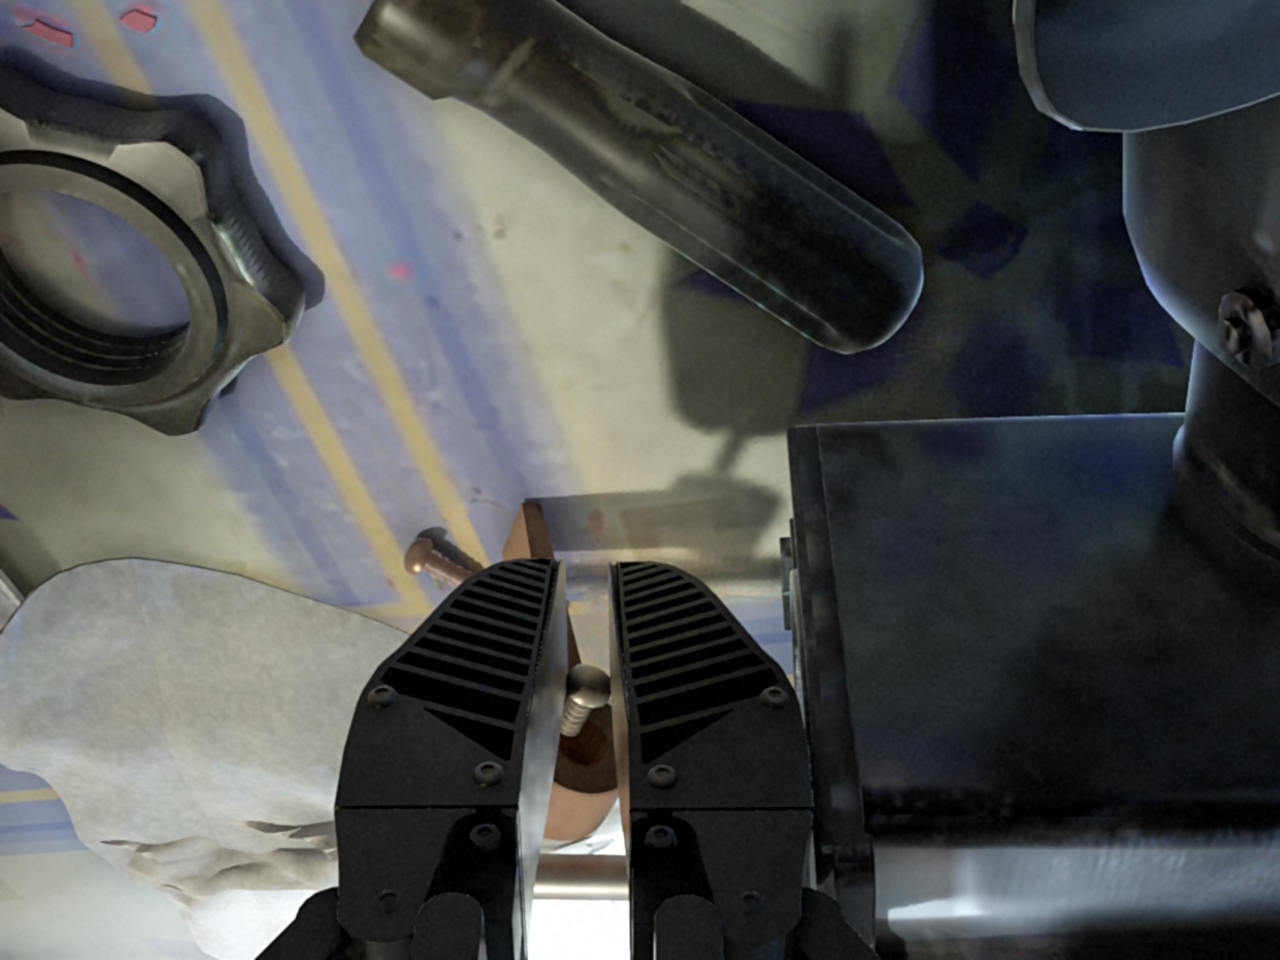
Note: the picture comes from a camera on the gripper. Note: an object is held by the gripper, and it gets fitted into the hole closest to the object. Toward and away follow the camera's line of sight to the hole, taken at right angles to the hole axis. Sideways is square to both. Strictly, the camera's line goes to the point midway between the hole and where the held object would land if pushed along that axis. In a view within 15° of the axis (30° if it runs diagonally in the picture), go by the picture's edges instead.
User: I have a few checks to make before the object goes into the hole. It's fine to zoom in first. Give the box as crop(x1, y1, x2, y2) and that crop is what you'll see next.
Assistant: crop(470, 640, 650, 820)
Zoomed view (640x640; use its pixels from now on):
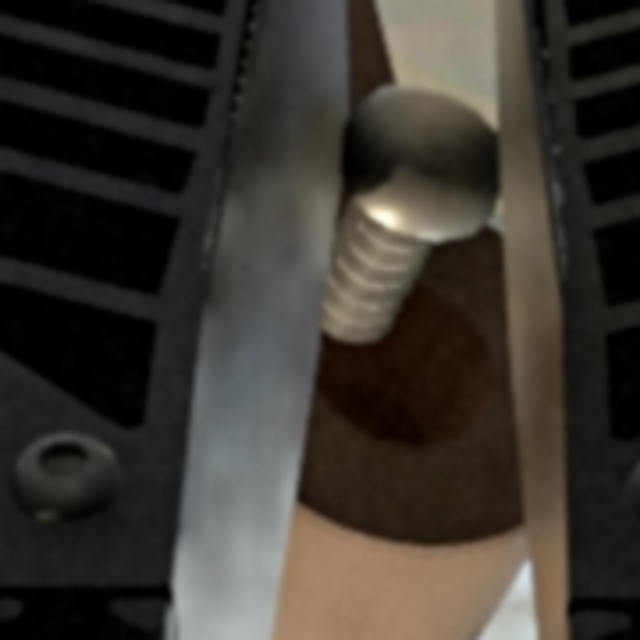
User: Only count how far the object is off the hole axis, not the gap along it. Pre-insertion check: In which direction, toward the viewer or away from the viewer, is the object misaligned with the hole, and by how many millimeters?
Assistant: Toward the viewer, 1.8 mm
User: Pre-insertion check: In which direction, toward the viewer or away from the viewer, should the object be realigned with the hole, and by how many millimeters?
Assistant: Away from the viewer, 1.8 mm
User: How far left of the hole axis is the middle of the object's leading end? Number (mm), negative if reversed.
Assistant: 3.5
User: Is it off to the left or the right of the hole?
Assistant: left
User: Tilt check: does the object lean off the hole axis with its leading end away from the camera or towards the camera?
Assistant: Towards
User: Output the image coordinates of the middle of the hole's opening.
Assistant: (399, 360)
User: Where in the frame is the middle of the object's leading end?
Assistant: (336, 328)
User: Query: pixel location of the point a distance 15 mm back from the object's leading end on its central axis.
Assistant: (436, 135)
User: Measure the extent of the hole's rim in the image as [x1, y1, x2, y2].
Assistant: [303, 275, 494, 448]
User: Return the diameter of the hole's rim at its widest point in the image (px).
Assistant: 197 px
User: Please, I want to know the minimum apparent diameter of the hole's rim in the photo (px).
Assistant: 158 px
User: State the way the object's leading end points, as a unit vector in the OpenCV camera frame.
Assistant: [-0.35, 0.72, 0.60]
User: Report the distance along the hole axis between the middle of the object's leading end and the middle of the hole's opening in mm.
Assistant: 2.1 mm
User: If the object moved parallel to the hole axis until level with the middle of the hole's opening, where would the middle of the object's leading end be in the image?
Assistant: (323, 352)
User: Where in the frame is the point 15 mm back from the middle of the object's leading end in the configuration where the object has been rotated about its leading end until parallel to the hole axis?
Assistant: (431, 152)
